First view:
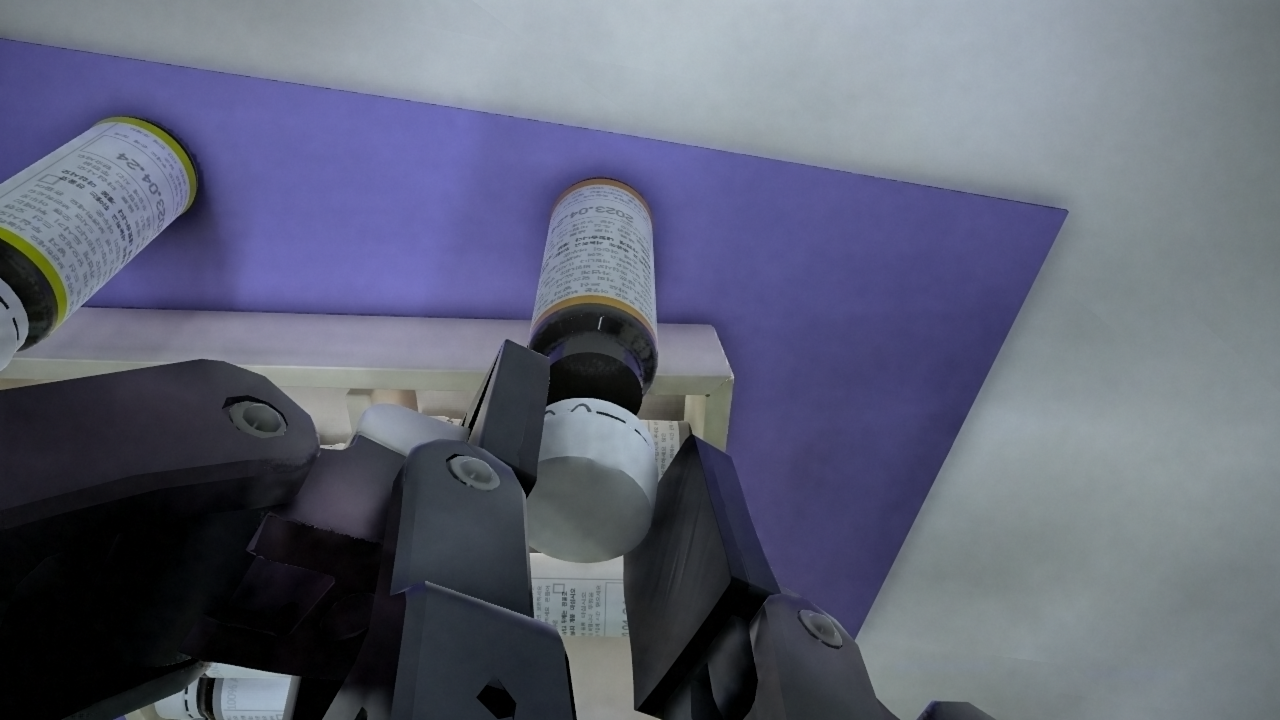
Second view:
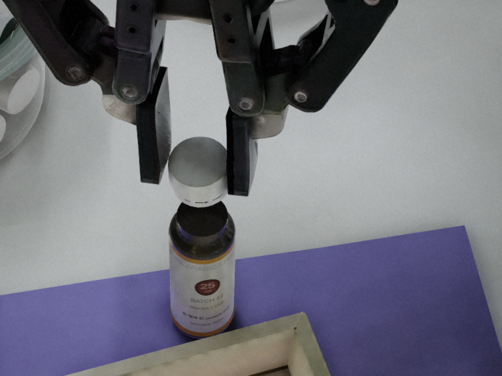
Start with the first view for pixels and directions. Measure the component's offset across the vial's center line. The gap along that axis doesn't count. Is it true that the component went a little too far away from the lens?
No
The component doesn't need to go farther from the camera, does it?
Yes, it does.
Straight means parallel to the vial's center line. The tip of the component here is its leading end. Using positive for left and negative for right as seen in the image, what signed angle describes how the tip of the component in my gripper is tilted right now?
-4°
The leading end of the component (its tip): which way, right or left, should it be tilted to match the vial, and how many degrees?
Left, 4°
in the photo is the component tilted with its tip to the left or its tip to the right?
right
